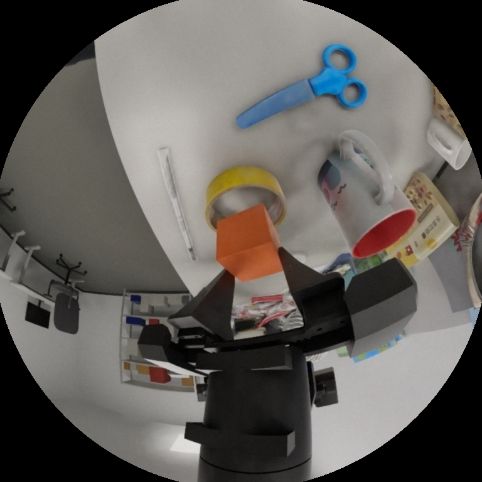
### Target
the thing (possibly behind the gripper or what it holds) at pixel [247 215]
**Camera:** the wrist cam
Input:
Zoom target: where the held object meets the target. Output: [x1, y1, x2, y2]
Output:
[140, 150, 290, 300]
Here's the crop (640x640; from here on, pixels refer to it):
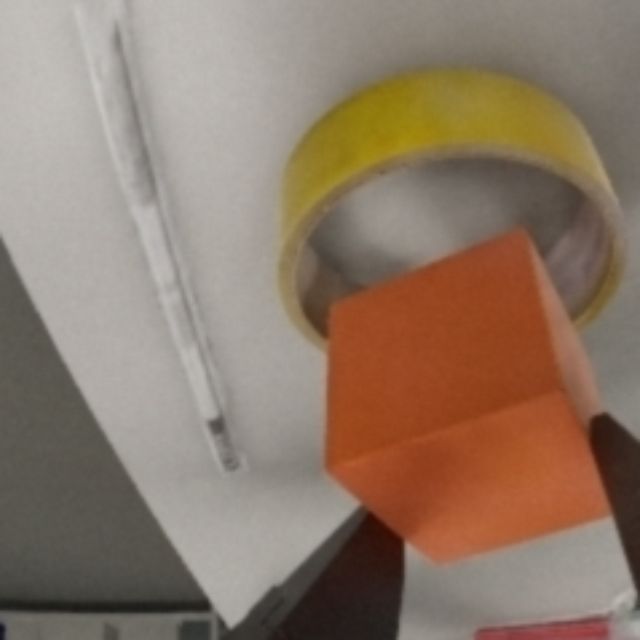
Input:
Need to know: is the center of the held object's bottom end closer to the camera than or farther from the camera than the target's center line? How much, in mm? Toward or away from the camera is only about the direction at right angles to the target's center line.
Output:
farther, 9.5 mm
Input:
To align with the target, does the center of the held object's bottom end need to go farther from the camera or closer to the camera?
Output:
closer
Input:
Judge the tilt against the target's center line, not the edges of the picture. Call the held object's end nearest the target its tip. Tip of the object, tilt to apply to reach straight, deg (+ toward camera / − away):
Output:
6°
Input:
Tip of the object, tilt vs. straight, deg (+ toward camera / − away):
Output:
-6°
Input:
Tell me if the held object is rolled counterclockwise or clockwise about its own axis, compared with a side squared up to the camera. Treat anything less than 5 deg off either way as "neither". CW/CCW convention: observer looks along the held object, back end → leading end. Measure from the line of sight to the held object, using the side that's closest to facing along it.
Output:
counterclockwise
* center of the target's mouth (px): (456, 279)
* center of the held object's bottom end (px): (467, 332)
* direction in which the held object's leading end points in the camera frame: [-0.07, -0.77, 0.63]
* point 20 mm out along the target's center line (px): (467, 343)
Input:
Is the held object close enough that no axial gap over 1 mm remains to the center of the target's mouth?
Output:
no
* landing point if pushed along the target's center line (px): (462, 303)
